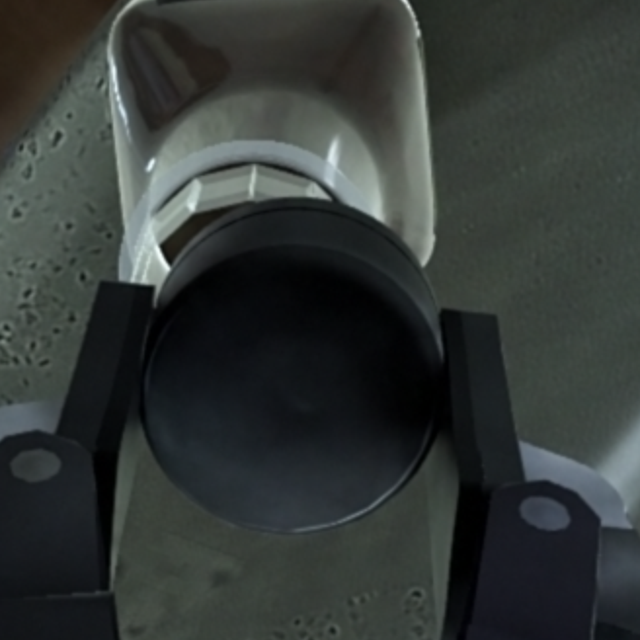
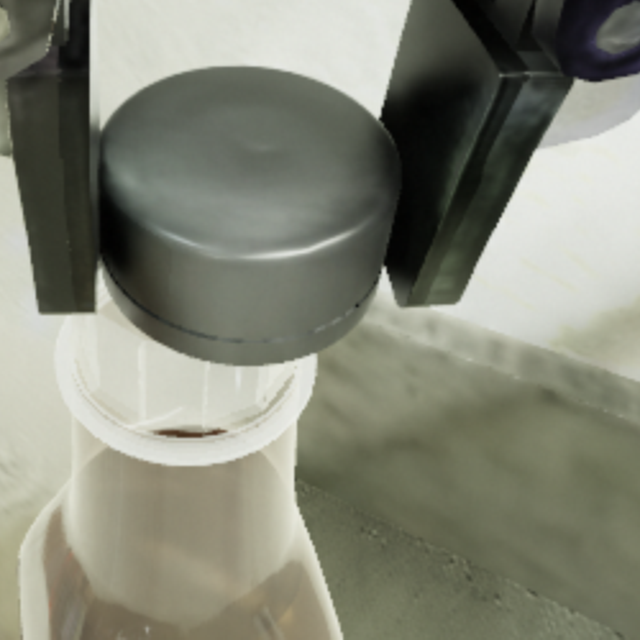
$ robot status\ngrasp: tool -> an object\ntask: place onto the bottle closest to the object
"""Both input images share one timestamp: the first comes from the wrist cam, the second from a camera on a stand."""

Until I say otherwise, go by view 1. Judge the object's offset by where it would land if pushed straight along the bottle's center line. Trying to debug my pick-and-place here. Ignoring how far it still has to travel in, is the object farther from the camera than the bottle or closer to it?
Farther

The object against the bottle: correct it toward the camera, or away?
toward the camera

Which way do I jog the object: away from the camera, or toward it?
toward

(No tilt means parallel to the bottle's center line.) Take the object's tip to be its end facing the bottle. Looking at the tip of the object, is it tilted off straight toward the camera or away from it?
Toward

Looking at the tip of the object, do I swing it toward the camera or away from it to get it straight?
Away

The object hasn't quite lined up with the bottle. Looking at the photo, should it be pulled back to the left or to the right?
It should be pulled back to the left.

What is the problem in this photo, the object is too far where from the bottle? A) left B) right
B

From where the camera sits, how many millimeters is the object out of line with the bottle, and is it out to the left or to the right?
6.7 mm, to the right
